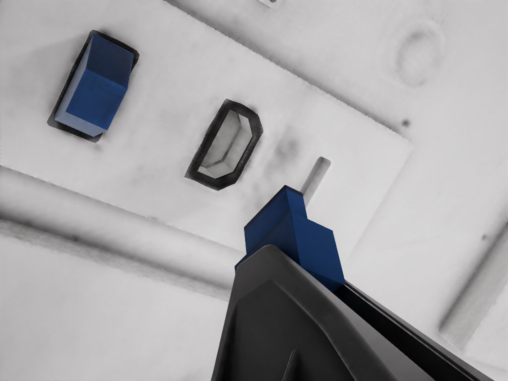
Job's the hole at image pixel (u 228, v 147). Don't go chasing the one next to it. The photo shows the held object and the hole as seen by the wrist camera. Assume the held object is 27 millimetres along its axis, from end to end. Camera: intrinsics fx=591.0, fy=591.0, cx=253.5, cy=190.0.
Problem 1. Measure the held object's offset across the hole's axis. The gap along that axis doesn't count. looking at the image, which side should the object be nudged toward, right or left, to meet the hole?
left
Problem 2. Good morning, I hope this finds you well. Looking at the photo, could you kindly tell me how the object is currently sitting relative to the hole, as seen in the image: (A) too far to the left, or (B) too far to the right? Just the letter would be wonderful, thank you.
B
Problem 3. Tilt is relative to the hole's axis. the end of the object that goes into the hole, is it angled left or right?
right
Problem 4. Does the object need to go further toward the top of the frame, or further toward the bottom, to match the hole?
Further toward the top
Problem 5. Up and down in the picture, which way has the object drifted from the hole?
Down
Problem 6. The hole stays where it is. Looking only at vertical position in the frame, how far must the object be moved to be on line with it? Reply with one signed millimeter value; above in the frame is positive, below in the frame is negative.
+10.1 mm
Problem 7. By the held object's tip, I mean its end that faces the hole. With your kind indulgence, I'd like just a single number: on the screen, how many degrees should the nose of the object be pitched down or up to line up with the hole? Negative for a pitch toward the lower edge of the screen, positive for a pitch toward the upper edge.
-19°
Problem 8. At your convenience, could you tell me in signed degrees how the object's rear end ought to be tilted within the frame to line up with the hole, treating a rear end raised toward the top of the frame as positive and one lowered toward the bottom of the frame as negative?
+19°
